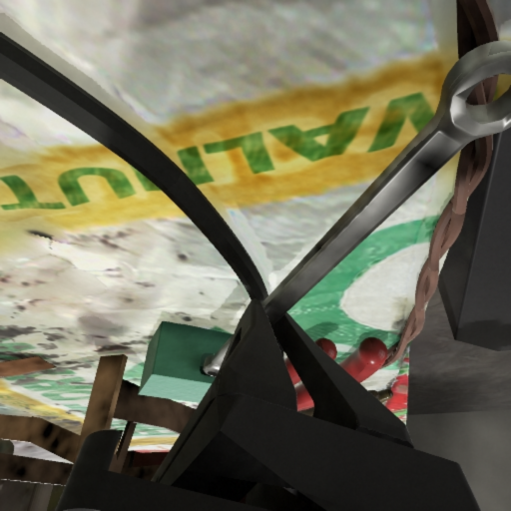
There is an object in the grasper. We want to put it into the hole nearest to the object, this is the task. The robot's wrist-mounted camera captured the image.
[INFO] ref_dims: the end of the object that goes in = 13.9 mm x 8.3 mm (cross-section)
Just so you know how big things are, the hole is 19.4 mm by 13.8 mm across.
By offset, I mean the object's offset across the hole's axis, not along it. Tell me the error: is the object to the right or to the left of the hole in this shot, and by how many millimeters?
To the left, 3.1 millimeters
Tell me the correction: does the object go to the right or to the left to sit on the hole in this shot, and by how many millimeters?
To the right, 3.1 millimeters
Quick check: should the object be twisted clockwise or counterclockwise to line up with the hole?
counterclockwise
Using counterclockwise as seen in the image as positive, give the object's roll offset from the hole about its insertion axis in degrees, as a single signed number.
-10
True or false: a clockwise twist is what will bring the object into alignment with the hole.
False
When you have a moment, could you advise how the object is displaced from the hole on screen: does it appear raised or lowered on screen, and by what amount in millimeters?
Lowered, 3.9 mm
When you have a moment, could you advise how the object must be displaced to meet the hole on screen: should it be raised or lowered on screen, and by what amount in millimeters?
Raised, 3.9 mm
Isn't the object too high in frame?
No
